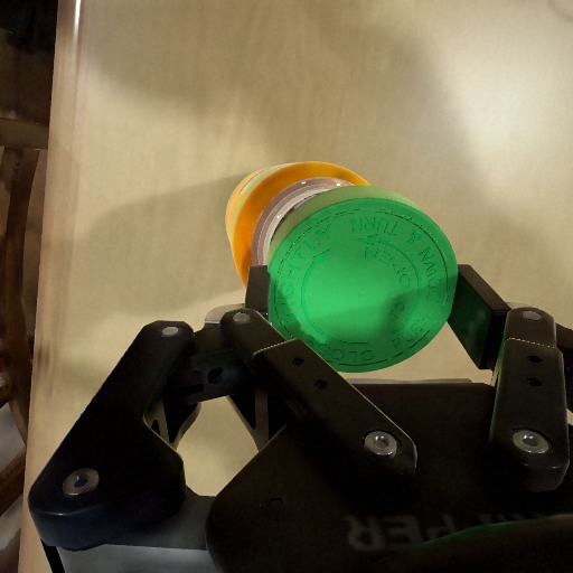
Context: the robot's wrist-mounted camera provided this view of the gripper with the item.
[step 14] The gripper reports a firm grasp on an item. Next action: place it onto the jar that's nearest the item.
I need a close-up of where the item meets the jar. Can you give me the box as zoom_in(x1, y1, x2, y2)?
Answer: zoom_in(170, 90, 470, 390)
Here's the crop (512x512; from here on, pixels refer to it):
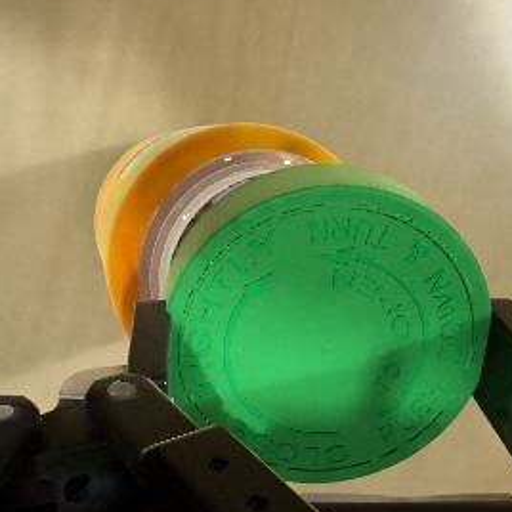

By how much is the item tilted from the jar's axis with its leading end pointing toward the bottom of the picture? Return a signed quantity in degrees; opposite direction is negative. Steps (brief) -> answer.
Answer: Leading end at (312, 314)
10 mm back along its center line: (320, 332)
If it were straight, that would be at (326, 324)
The difference has a component of 8.0 px toward the bottom of the picture
At about 4.42 px/mm, that's 8.0 / 4.42 = 1.8 mm
Its tail end leans asin(1.8 / 10) = 10° that way, so its leading end points toward the top of the picture
=> -10

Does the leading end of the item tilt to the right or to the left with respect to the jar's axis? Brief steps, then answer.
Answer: Leading end at (312, 314)
10 mm back along its center line: (320, 332)
If it were straight, that would be at (326, 324)
The difference has a component of 5.6 px to the left
At about 4.39 px/mm, that's 5.6 / 4.39 = 1.3 mm
Its tail end leans asin(1.3 / 10) = 7° that way, so its leading end points to the right
=> right
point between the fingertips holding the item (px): (314, 327)
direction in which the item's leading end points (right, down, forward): [-0.02, -0.42, 0.91]
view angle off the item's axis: 25°
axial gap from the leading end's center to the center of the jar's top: 30.1 mm
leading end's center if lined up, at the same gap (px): (313, 313)
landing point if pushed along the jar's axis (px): (279, 289)
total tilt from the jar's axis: 13°
